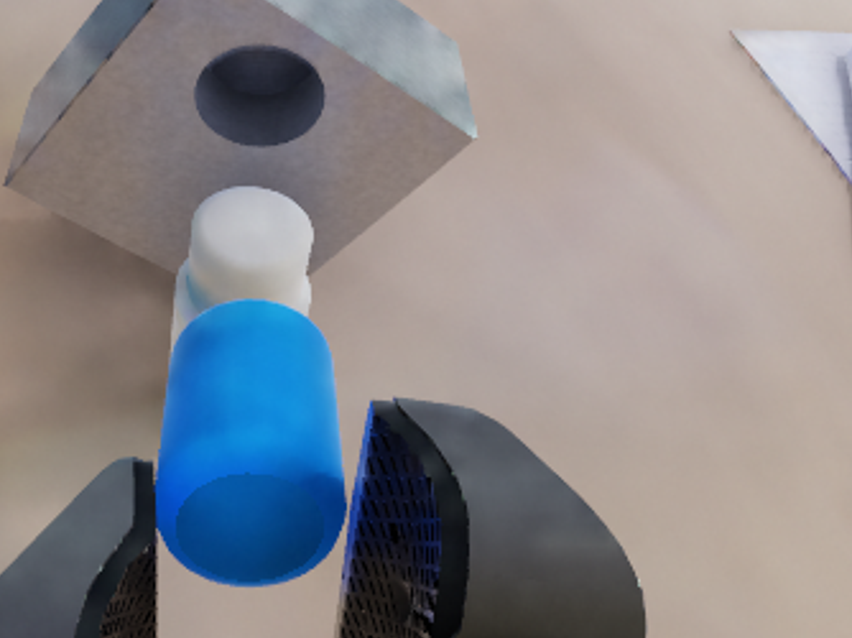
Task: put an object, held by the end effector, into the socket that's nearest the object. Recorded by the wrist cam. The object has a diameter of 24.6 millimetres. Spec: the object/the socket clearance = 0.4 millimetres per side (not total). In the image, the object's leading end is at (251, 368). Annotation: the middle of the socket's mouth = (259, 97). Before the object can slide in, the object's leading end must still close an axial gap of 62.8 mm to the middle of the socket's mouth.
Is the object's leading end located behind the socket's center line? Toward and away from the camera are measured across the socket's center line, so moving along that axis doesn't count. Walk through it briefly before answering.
Leading end at (251, 368), socket at (259, 97)
Gap along the axis ≈ 62.8 mm
Pushed straight in, it lands at (260, 105)
Its miss has a component of 7.4 px away from the viewer
Scale that way ≈ 4.01 px/mm
Offset = 7.4 / 4.01 = 1.8 mm
Answer: Yes
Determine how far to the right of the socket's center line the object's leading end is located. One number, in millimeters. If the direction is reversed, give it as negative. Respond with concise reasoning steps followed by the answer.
Leading end at (251, 368), socket at (259, 97)
Gap along the axis ≈ 62.8 mm
Pushed straight in, it lands at (260, 105)
Its miss has a component of 0.8 px to the right
Scale that way ≈ 5.15 px/mm
Offset = 0.8 / 5.15 = 0.2 mm
Answer: 0.2
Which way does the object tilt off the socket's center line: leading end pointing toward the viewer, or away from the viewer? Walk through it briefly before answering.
If it were straight, the object would be seen about 54° from end-on
It's seen about 33° from end-on
Its back end leans 54 - 33 = 21° toward the viewer, so its leading end points away from the viewer
Answer: Away
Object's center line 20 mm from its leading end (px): (250, 450)
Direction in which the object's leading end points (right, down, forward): [0.03, -0.38, 0.93]
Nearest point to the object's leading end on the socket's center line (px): (250, 361)
